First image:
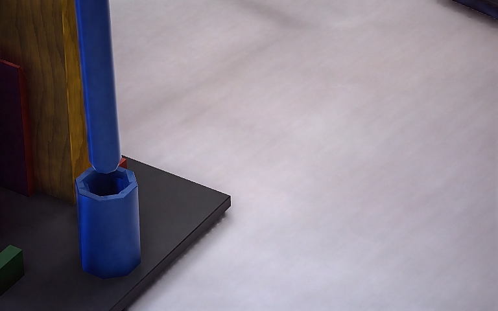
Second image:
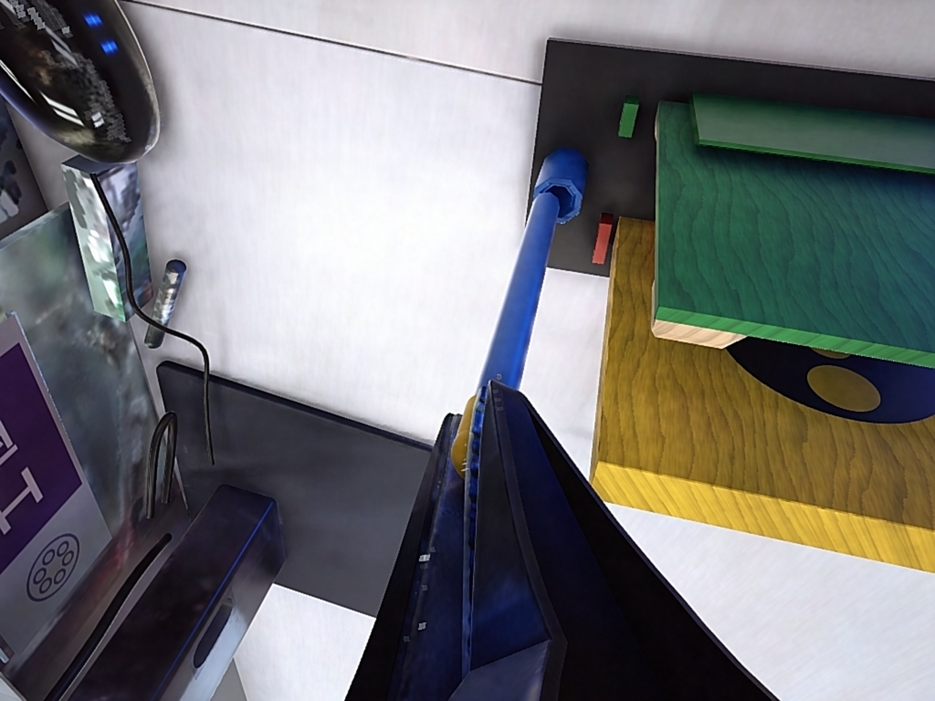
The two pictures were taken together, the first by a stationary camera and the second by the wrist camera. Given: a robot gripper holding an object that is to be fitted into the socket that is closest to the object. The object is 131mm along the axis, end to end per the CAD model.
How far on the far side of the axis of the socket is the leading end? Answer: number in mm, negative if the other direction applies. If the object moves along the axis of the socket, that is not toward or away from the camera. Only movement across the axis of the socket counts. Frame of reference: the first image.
-5
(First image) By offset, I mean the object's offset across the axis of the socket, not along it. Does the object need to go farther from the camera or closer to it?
Farther from the camera, by 5 mm.
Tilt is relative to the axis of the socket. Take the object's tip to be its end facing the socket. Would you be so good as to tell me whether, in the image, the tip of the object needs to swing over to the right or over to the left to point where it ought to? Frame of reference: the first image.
It needs to swing 2° over to the left.
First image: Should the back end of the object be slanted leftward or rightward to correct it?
It should be slanted rightward.
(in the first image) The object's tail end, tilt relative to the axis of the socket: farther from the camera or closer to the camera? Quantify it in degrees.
0°
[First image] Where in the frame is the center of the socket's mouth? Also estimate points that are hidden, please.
[106, 182]
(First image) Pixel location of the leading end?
[106, 167]
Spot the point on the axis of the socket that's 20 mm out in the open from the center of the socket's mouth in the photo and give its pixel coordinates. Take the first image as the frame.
[103, 127]
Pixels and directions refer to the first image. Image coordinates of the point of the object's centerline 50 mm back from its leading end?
[93, 24]
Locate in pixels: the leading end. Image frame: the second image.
[547, 201]
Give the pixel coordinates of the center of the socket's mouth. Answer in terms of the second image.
[556, 200]
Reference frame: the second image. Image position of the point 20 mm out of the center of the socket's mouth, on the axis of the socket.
[550, 225]
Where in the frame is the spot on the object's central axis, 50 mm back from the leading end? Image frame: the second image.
[529, 270]
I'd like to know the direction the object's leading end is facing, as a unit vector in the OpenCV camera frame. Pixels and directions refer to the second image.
[0.21, -0.61, 0.77]
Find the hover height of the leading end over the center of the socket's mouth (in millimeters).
9 mm
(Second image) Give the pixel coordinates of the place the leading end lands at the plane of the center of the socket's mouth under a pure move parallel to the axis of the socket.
[550, 191]
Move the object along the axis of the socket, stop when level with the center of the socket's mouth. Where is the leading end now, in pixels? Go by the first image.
[107, 191]
